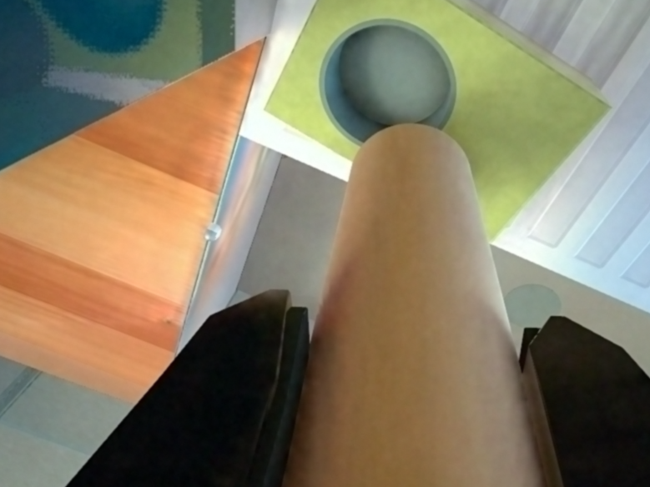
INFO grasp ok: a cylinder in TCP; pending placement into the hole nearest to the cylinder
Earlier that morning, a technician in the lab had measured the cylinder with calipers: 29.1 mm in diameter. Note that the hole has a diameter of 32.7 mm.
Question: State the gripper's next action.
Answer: Tilt the cylinder's tail end 5.2° left and 2.7° farther from the camera, pivoting on its leading end. Shift the cylinder 12 mm left and 14 mm closer to the camera. Then slide it straight in.
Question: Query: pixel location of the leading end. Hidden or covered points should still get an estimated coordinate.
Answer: (410, 180)
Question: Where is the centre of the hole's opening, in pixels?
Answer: (386, 90)
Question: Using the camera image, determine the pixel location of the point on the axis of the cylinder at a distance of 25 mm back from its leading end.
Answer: (410, 236)
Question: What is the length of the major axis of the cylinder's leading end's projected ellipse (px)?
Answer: 121
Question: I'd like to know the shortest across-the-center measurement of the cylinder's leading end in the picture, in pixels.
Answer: 108
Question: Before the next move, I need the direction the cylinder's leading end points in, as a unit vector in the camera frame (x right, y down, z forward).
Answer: [0.03, -0.46, 0.89]
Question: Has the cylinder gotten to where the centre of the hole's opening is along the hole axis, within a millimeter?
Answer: No
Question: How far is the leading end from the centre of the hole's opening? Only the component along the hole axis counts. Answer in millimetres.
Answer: 17 mm
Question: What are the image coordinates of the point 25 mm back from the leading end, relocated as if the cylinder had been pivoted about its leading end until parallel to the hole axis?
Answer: (398, 238)
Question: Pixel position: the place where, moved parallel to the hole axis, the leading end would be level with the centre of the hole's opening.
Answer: (416, 150)
